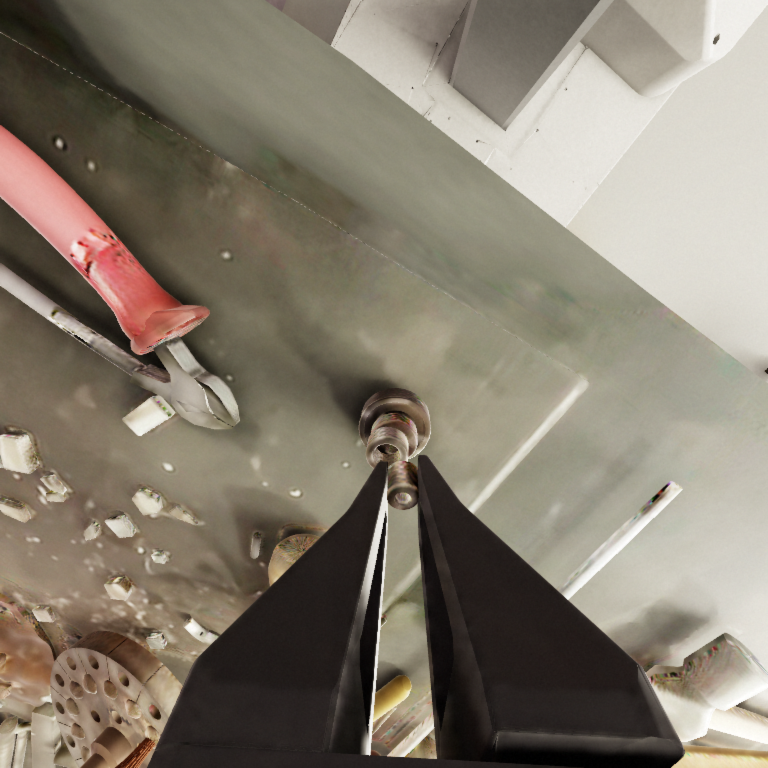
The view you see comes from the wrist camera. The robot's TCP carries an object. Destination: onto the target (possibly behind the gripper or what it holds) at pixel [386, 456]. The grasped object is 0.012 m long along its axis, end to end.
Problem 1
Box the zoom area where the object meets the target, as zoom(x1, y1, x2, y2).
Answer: zoom(350, 390, 480, 520)
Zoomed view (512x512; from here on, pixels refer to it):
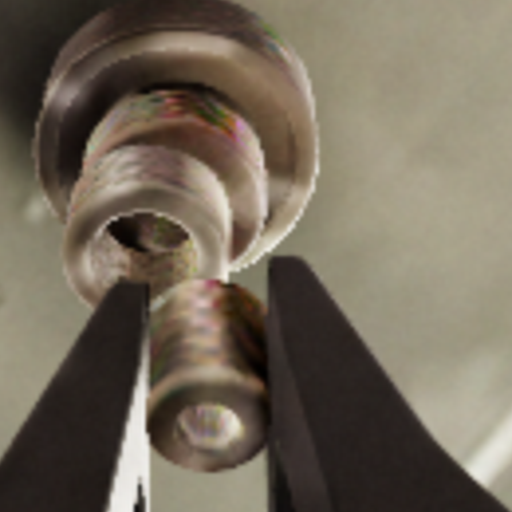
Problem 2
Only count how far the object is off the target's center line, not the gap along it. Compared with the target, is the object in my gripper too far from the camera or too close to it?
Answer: It's too far from the camera.
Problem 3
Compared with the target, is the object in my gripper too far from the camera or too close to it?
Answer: It's too far from the camera.
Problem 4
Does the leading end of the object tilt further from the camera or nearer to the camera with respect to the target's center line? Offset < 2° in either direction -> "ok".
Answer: Nearer
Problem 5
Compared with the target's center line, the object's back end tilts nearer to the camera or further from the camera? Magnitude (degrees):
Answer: 7° further
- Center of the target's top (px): (145, 262)
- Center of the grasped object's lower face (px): (207, 321)
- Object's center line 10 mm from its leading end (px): (209, 407)
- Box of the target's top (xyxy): [60, 189, 229, 332]
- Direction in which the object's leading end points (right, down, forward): [0.04, -0.48, 0.88]
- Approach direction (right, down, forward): [0.06, -0.37, 0.93]
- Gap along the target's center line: 6.2 mm
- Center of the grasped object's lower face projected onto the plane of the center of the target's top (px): (208, 281)
